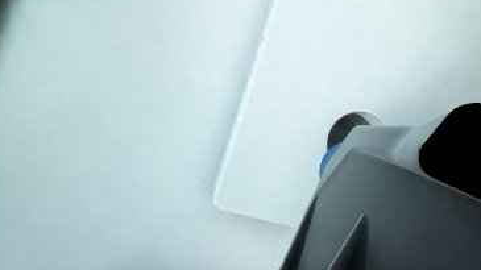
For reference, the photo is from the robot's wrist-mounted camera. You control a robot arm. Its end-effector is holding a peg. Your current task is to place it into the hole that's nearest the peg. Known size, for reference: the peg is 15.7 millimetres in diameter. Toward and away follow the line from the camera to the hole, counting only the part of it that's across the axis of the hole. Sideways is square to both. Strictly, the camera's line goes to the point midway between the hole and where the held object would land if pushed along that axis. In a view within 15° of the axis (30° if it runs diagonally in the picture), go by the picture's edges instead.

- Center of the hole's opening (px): [359, 144]
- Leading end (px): [349, 171]
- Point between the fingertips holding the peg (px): [385, 161]
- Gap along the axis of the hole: 1.2 mm
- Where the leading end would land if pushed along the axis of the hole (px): [348, 171]

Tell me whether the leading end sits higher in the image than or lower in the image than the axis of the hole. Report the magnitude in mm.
Lower, 7.4 mm
